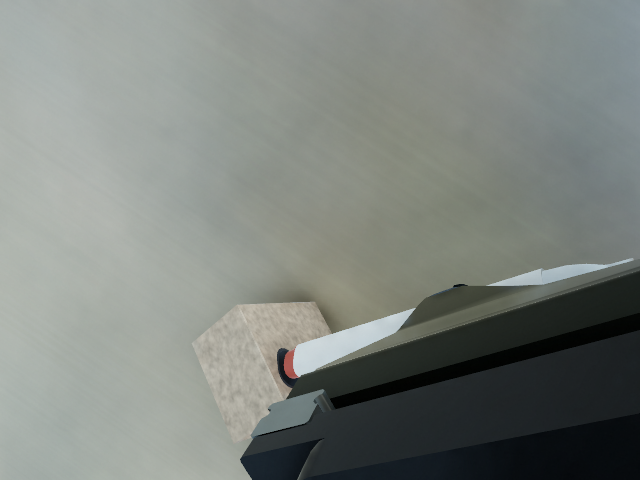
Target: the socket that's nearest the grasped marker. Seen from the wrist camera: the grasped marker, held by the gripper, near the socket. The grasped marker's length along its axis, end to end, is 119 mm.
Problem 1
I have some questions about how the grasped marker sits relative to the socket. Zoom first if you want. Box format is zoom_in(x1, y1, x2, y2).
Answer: zoom_in(230, 230, 440, 440)
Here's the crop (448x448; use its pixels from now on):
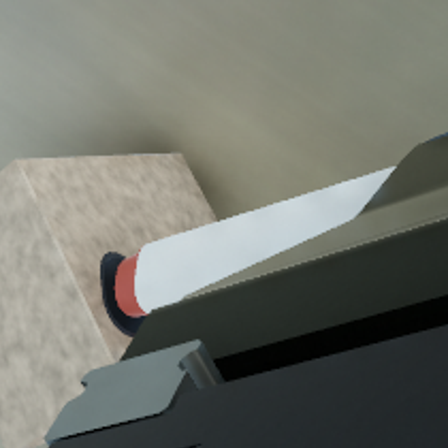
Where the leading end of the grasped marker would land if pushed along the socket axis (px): (111, 304)
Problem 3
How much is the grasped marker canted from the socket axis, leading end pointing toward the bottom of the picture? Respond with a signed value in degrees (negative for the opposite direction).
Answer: -15
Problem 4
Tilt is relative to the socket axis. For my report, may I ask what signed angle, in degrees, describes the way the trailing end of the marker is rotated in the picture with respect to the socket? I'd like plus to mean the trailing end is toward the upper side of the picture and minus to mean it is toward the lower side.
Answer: -15°
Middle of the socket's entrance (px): (132, 297)
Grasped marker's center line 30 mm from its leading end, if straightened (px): (258, 197)
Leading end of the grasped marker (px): (131, 289)
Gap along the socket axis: 0.51 cm
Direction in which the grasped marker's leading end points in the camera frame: [-0.76, 0.34, 0.55]
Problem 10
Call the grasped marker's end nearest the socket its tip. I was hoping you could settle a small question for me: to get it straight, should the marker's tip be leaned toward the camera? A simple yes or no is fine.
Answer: Yes
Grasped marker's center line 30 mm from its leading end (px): (271, 249)
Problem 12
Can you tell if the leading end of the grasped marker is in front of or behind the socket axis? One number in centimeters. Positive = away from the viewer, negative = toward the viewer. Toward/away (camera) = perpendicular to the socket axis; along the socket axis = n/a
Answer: -0.62
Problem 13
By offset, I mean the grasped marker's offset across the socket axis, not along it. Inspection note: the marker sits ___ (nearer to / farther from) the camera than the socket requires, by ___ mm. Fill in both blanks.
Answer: Nearer to, 6.2 mm
